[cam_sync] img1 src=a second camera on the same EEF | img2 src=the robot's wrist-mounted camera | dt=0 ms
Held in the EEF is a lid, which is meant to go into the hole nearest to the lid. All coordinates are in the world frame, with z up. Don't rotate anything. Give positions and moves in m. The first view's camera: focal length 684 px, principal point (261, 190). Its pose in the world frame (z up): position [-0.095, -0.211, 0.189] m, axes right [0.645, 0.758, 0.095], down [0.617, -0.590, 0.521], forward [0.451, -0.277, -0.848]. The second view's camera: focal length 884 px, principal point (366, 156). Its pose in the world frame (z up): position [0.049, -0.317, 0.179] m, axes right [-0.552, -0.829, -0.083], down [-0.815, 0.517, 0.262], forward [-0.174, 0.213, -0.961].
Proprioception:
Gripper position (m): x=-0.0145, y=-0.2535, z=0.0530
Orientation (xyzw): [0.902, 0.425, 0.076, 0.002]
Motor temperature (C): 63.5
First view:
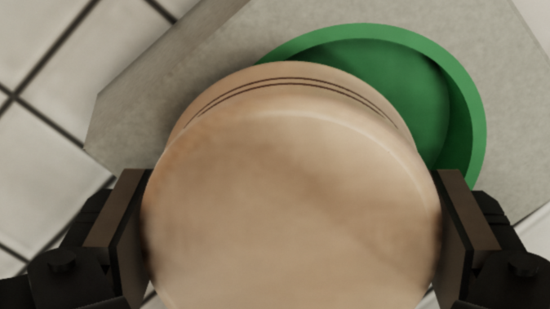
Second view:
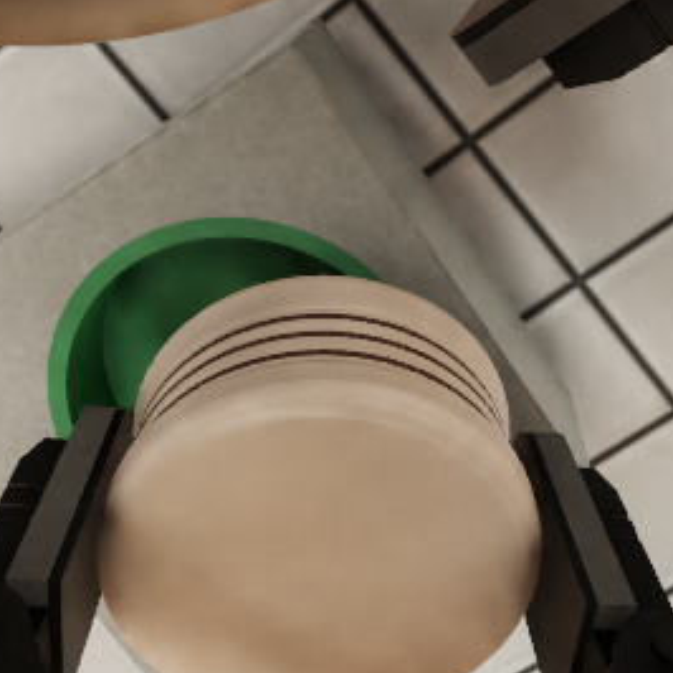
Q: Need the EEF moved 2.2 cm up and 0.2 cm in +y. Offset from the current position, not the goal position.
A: x=0.0000, y=0.0020, z=0.0220
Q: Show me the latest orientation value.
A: [0.902, 0.425, 0.076, 0.002]
